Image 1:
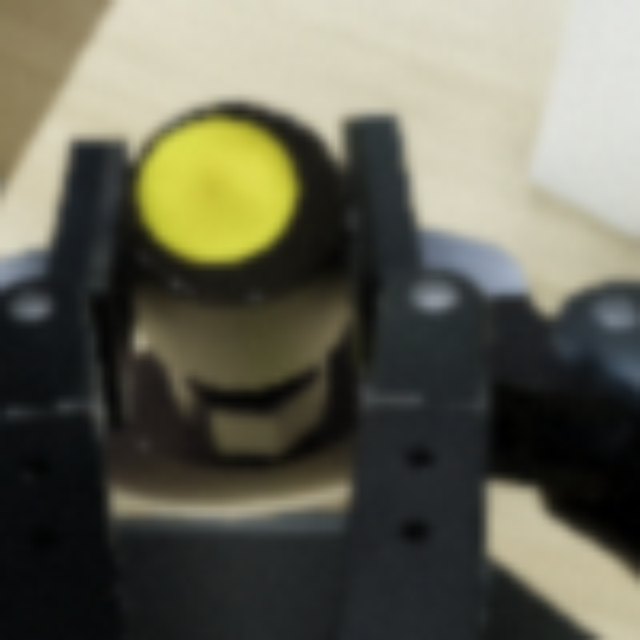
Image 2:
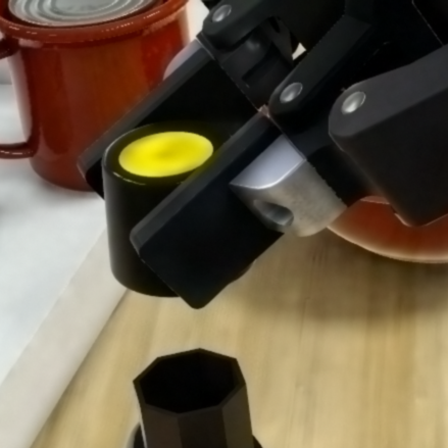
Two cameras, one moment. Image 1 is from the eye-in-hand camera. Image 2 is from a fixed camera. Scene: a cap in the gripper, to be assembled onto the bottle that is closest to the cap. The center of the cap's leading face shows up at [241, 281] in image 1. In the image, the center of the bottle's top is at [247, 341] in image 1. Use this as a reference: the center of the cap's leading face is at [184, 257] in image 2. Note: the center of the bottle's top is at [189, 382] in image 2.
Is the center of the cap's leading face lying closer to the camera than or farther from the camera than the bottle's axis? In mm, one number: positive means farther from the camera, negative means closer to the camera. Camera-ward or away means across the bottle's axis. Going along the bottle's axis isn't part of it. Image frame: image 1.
-3
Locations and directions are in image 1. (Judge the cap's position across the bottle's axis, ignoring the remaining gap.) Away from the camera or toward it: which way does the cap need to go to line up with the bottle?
away
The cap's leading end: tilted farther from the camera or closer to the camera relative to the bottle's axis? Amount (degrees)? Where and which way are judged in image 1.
1° farther
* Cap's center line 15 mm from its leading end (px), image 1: [237, 236]
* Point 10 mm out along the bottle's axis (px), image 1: [244, 318]
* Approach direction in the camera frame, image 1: [0.04, 0.53, 0.85]
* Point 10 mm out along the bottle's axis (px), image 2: [183, 346]
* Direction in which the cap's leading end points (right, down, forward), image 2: [0.10, 0.80, 0.59]
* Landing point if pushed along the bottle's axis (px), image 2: [201, 377]
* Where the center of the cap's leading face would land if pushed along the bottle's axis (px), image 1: [251, 360]
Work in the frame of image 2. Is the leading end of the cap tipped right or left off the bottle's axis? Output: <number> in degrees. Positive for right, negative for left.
0
